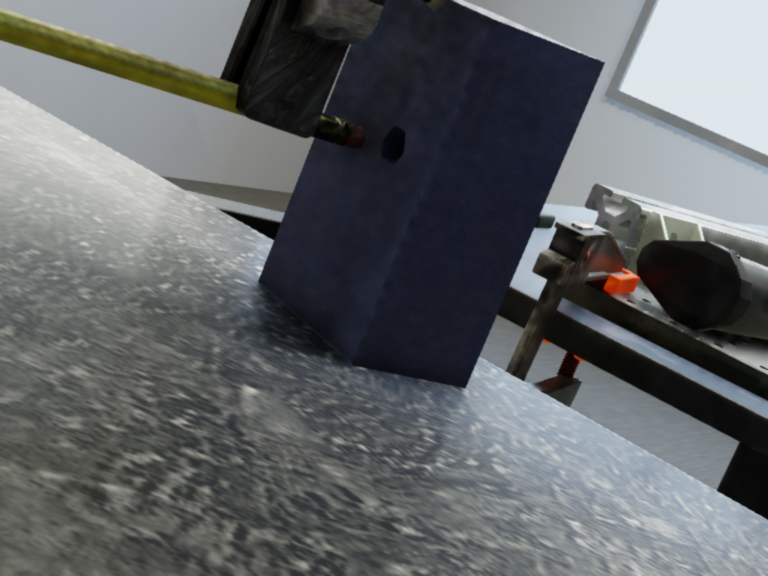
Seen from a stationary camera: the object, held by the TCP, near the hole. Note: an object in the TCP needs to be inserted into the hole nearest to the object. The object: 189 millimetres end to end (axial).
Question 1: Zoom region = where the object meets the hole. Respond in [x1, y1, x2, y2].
[290, 80, 410, 200]
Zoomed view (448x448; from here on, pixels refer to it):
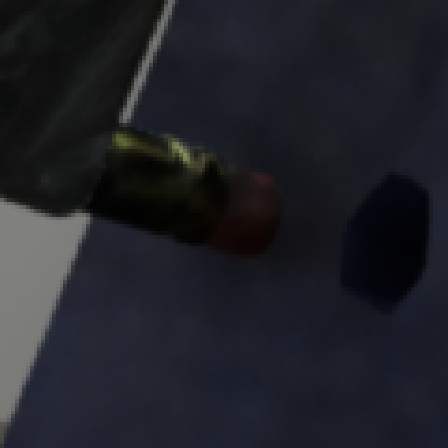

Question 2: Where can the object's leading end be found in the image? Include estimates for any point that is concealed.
(260, 220)

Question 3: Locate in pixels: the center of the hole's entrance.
(384, 248)

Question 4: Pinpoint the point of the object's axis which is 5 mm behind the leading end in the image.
(203, 202)

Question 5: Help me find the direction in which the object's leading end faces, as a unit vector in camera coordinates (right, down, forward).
[0.79, 0.20, 0.58]

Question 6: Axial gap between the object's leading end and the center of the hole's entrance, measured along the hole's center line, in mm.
3 mm

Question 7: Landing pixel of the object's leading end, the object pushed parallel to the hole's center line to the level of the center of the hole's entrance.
(293, 230)

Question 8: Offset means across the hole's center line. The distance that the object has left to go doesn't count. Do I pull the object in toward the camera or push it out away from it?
Pull it in toward the camera, 11 mm.

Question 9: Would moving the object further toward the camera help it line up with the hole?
Yes
